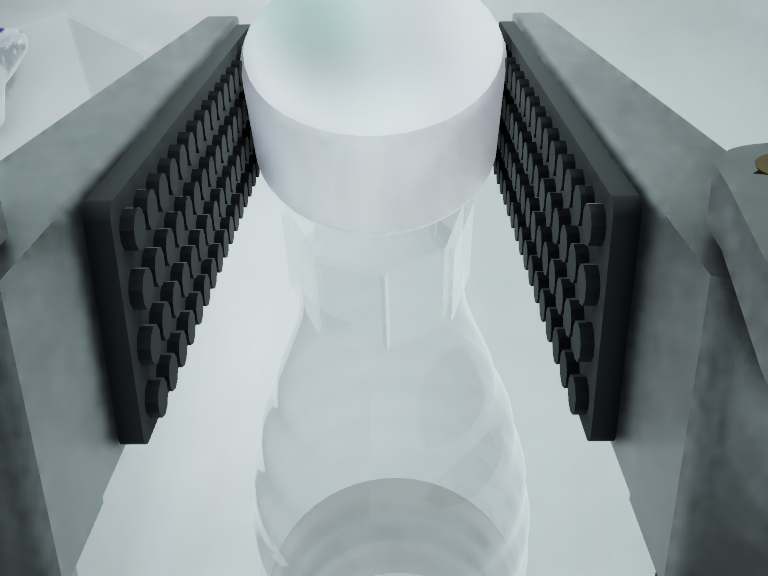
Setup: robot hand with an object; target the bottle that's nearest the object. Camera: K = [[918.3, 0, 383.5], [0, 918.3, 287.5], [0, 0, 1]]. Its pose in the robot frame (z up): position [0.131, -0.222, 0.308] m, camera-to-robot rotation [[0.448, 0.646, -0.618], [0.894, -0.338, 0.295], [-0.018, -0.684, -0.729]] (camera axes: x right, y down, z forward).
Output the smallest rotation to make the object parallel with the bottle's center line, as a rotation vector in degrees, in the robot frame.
[-3, -6, 0]

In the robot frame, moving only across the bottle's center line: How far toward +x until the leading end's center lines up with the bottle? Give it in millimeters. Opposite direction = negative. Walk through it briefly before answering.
Move to the right ≈ -0.2 mm, along [0.43, 0.90, 0.00]
Move further from the camera ≈ -2.7 mm, along [-0.90, 0.43, 0.00]
x: -0.2 × 0.43 + -2.7 × -0.9 = 2.3 mm
Final answer: +2.3

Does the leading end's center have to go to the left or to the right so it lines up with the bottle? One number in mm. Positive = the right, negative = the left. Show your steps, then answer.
Leading end at [376, 149], bottle at [376, 208]
Gap along the axis ≈ 8.6 mm
Pushed straight on, it lands at [377, 196]
Its miss has a component of 1.2 px to the right
Scale that way ≈ 6.86 px/mm
Offset = 1.2 / 6.86 = 0.2 mm
Final answer: -0.2

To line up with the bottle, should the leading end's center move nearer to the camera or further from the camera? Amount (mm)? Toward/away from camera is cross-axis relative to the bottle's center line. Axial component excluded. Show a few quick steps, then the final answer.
Leading end at [376, 149], bottle at [376, 208]
Gap along the axis ≈ 8.6 mm
Pushed straight on, it lands at [377, 196]
Its miss has a component of 12.3 px further from the camera
Scale that way ≈ 4.56 px/mm
Offset = 12.3 / 4.56 = 2.7 mm
Final answer: 2.7 mm nearer

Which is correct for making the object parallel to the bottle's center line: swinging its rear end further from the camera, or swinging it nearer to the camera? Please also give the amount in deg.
7° further

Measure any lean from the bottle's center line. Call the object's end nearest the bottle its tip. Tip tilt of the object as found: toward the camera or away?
As found, the tip is tilted 7° away from the camera.

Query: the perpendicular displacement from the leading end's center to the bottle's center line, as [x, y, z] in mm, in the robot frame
[2.4, -1.3, 0.0]
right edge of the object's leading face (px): [493, 146]
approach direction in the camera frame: [0.02, 0.68, 0.73]
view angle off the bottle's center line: 48°
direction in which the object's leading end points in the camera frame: [0.01, 0.59, 0.81]
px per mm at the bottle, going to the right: 6.9
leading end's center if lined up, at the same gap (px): [375, 162]
